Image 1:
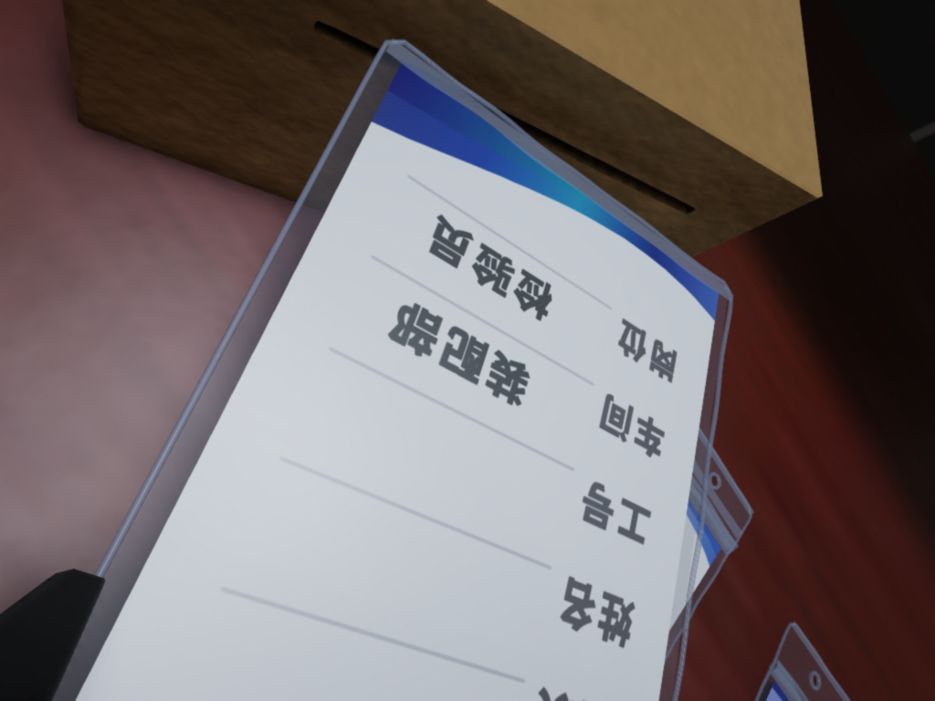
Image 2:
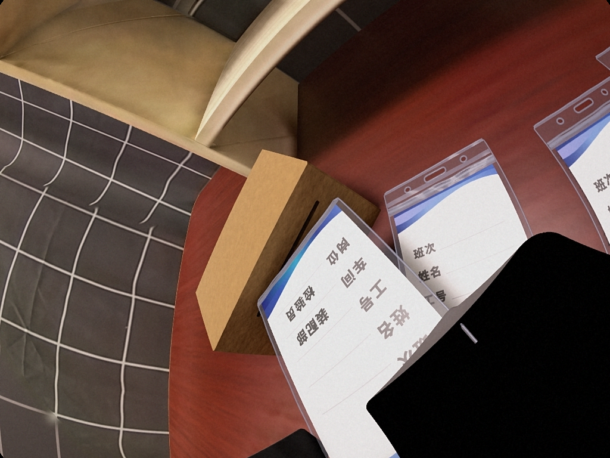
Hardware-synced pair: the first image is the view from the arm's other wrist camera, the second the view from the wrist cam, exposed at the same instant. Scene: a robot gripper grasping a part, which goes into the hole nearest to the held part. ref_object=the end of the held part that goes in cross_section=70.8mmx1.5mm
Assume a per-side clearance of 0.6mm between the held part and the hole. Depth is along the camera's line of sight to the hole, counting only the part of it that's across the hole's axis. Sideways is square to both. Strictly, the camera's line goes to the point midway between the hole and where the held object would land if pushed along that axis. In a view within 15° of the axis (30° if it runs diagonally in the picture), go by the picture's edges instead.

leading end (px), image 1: (586, 177)
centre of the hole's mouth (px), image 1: (534, 133)
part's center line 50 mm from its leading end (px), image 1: (498, 486)
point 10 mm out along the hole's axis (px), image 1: (530, 186)
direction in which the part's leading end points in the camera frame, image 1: [0.29, -0.87, 0.40]
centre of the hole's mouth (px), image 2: (285, 262)
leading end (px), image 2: (292, 254)
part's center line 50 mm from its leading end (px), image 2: (341, 338)
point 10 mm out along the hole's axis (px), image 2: (294, 271)
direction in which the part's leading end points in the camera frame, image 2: [-0.39, -0.54, 0.74]
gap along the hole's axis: 7.5 mm
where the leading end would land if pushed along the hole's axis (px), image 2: (286, 247)
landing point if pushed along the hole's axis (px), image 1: (587, 138)

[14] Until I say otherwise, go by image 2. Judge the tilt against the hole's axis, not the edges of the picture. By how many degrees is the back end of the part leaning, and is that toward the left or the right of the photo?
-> 11°, toward the left.

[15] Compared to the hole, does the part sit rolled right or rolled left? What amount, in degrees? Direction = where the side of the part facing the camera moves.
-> right, 1 degree

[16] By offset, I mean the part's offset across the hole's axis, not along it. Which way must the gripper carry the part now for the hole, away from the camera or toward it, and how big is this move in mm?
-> Away from the camera, 6.6 mm.

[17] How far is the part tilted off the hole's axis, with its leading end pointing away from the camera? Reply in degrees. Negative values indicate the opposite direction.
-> -6

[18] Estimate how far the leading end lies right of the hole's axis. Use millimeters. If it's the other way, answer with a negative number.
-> 5.4

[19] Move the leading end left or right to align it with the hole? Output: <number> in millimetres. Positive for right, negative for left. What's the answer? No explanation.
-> -5.4
